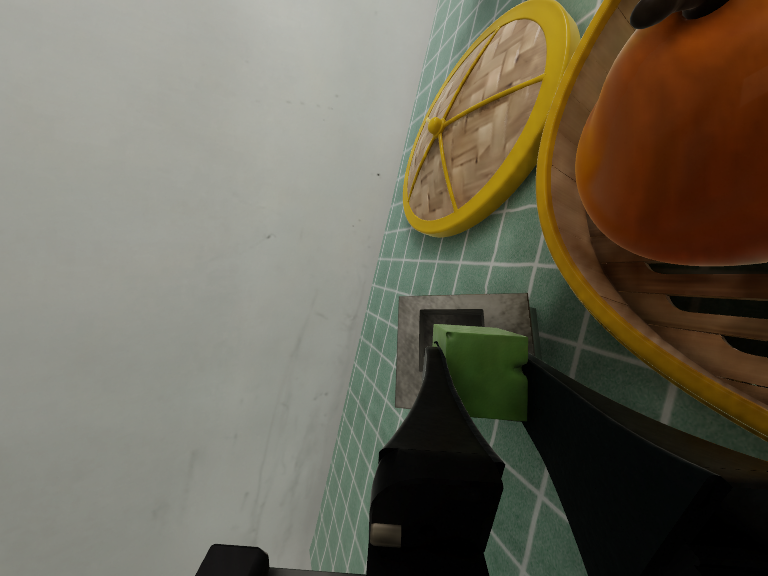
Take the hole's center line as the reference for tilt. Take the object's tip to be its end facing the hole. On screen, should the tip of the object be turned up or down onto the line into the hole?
down
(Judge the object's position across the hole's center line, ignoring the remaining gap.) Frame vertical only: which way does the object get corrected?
Toward the top
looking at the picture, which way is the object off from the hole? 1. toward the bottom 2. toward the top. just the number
1
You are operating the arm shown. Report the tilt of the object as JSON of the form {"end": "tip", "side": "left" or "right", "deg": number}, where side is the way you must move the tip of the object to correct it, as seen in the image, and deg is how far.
{"end": "tip", "side": "right", "deg": 16.2}
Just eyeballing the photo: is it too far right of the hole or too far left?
It's too far right.
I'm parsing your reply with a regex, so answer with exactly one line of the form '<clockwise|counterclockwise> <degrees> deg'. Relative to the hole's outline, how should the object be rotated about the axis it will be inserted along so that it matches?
counterclockwise 2.6 deg
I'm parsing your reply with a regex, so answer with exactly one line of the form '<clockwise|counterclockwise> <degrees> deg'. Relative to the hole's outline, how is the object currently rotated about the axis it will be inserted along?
clockwise 2.6 deg
